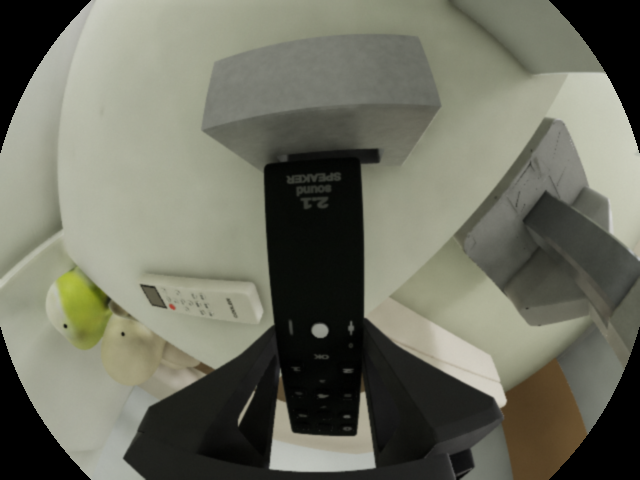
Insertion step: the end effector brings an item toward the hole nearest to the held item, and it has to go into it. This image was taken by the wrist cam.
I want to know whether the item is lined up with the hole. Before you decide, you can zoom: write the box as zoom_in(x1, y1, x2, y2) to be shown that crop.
zoom_in(120, 110, 490, 480)
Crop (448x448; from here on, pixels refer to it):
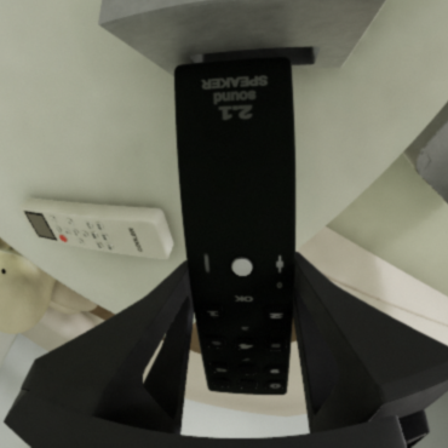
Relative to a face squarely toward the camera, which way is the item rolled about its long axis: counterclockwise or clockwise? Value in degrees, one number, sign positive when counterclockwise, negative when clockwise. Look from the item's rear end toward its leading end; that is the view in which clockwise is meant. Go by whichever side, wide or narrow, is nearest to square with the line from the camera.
8
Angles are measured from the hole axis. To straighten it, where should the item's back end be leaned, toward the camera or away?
It should be leaned toward the camera.
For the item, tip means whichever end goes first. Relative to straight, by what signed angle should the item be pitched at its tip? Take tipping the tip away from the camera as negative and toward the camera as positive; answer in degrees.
-5°
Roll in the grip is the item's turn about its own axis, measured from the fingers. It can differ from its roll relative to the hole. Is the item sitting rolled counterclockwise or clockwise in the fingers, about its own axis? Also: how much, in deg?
counterclockwise, 6°
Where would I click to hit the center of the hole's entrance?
(255, 58)
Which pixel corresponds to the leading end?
(233, 63)
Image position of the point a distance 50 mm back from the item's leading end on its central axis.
(239, 202)
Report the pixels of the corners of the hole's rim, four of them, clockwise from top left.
(188, 55), (320, 46), (314, 64), (203, 71)
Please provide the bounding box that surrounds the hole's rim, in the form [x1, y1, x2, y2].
[188, 46, 320, 71]
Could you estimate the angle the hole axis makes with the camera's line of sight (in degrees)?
70°
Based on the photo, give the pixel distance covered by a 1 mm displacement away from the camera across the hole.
0.9
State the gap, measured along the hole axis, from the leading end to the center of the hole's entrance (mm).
2 mm
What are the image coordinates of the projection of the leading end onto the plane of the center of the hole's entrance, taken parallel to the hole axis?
(233, 59)
